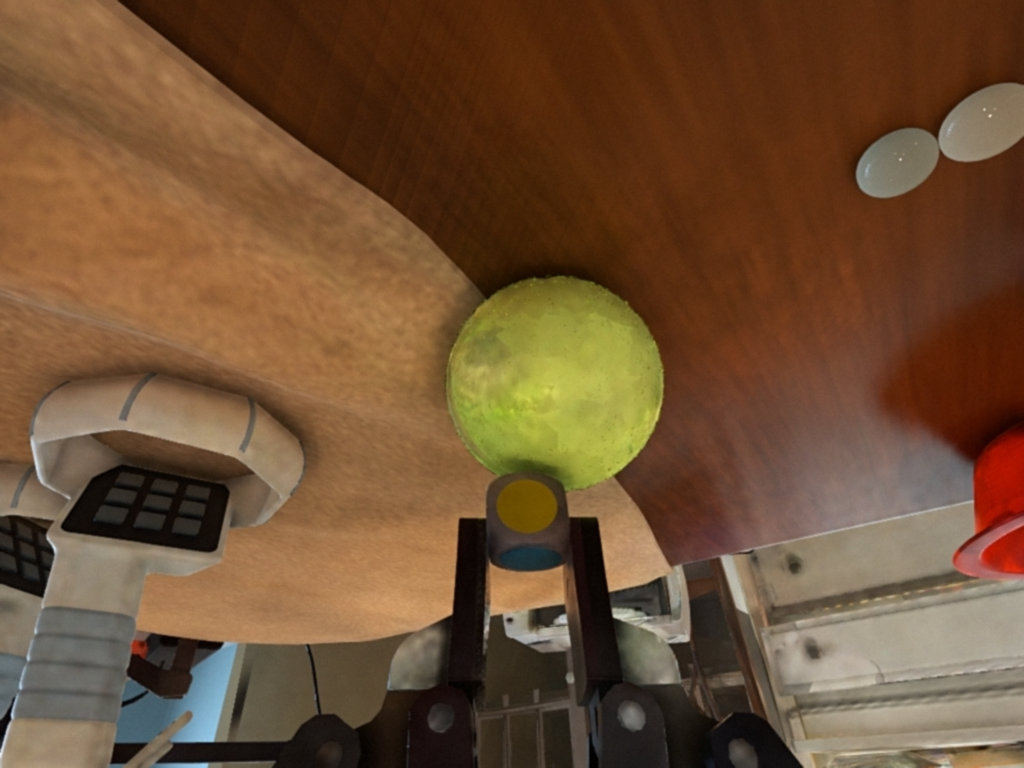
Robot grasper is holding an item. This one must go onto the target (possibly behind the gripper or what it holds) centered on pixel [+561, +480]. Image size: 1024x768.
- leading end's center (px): [525, 488]
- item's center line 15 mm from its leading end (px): [527, 542]
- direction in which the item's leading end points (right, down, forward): [-0.02, -0.77, 0.63]
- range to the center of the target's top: 15.2 cm
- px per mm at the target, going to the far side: 1.7
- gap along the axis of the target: 2.7 mm
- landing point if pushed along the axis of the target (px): [524, 479]
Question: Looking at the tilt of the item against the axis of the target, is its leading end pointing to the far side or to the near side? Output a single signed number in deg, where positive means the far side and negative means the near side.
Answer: 3
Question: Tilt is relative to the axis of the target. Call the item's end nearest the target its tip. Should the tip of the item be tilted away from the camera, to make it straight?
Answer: No
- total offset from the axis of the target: 10.0 mm
